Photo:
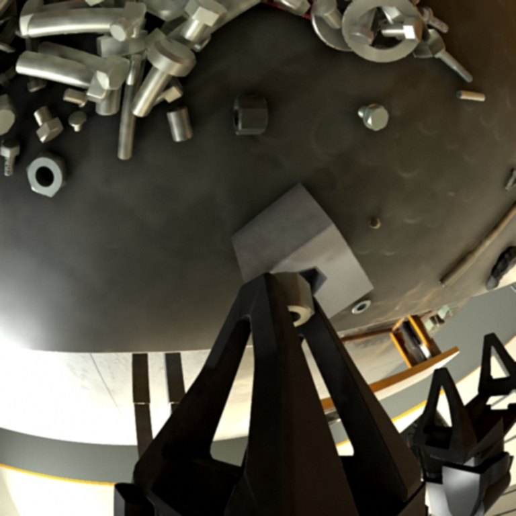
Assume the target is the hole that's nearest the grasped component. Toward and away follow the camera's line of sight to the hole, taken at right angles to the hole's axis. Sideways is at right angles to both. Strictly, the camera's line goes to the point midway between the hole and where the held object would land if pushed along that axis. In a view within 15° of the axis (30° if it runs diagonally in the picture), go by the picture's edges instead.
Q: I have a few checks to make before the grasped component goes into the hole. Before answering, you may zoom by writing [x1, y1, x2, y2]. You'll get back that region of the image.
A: [180, 180, 370, 370]
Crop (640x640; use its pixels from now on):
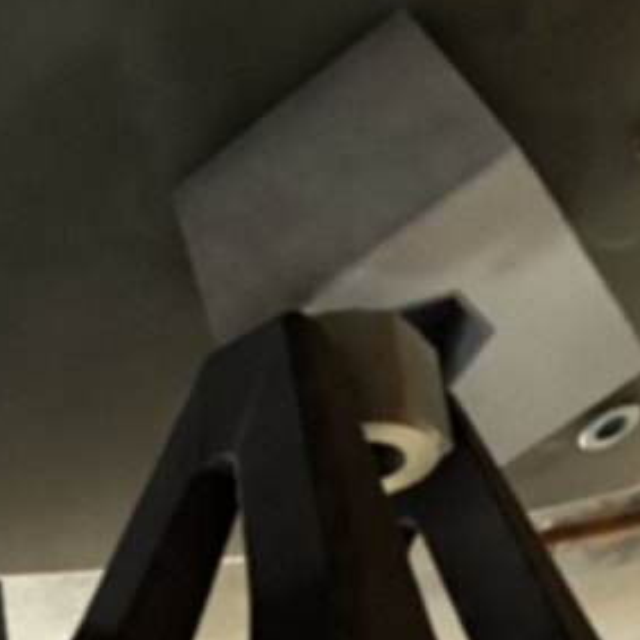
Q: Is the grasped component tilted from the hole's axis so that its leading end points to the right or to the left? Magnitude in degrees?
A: right, 14 degrees
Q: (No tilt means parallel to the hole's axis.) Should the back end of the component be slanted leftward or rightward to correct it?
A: It should be slanted rightward.
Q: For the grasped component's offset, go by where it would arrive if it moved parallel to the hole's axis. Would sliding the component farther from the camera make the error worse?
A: No
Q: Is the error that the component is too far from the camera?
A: No
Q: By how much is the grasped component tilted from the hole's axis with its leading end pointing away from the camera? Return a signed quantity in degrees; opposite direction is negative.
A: -1
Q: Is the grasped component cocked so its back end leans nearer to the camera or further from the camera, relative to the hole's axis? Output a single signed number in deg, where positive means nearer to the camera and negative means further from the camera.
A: -1
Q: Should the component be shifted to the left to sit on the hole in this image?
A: No
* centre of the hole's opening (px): (409,357)
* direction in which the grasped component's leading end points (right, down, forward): [-0.04, -0.76, 0.64]
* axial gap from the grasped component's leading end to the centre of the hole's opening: 7.0 mm
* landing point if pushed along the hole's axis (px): (325,309)
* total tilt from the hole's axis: 14 degrees
